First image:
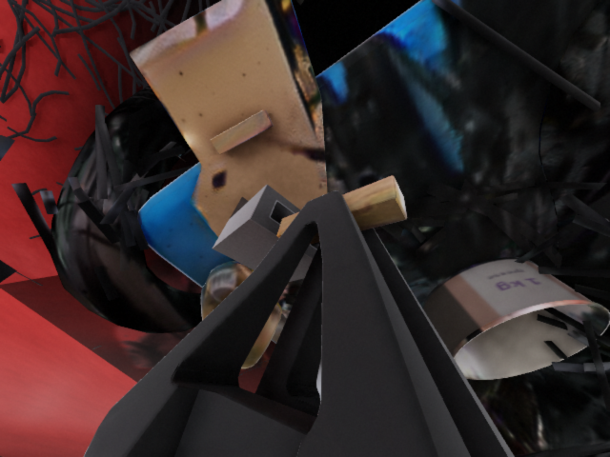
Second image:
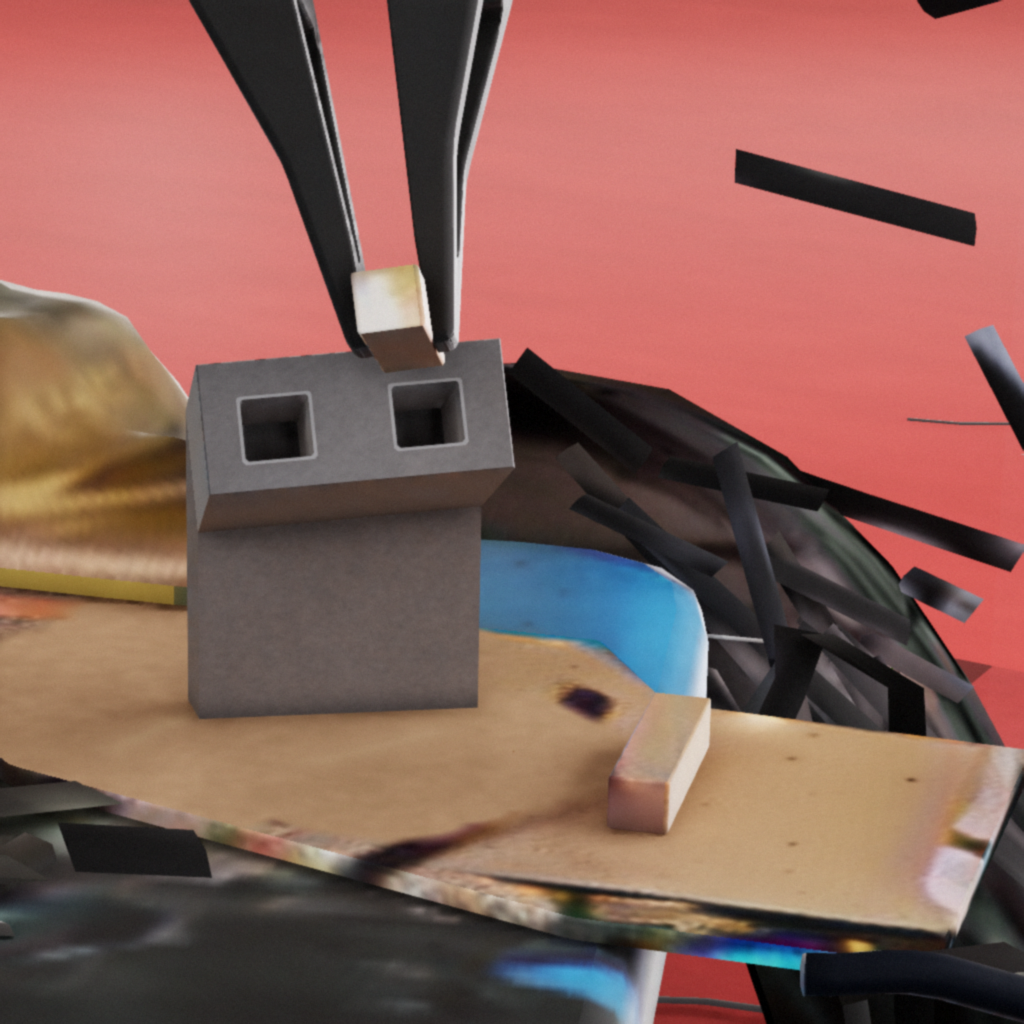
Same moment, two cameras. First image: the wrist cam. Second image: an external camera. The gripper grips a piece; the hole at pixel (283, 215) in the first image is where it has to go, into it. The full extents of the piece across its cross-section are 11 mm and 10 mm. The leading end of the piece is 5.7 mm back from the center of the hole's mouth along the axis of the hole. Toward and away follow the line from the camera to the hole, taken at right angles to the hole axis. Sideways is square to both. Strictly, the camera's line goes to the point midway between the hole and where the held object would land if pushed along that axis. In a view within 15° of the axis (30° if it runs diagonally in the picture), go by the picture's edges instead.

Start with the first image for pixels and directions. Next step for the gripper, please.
Tilt the piece's back end 8.0° toward the top of the picture and 6.6° toward the viewer, pivoting on its leading end. Move the piece 8.3 mm toward the top of the picture and 9.1 mm away from the viewer. Then push it straight in.
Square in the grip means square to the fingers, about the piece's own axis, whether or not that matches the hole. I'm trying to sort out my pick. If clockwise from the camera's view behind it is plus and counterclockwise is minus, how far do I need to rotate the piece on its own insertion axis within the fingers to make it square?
-1.6°
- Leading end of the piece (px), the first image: (287, 233)
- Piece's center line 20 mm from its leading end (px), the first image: (324, 221)
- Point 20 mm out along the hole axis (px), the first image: (310, 198)
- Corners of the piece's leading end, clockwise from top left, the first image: (281, 218), (297, 231), (292, 249), (275, 236)
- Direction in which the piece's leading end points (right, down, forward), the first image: [-0.78, 0.25, 0.58]
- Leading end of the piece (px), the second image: (410, 341)
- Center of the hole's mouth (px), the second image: (428, 414)
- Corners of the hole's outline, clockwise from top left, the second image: (391, 386), (458, 380), (465, 441), (397, 448)
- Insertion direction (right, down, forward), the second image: [-0.13, 0.13, 0.98]
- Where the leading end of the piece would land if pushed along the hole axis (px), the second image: (407, 347)
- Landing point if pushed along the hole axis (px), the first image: (280, 237)
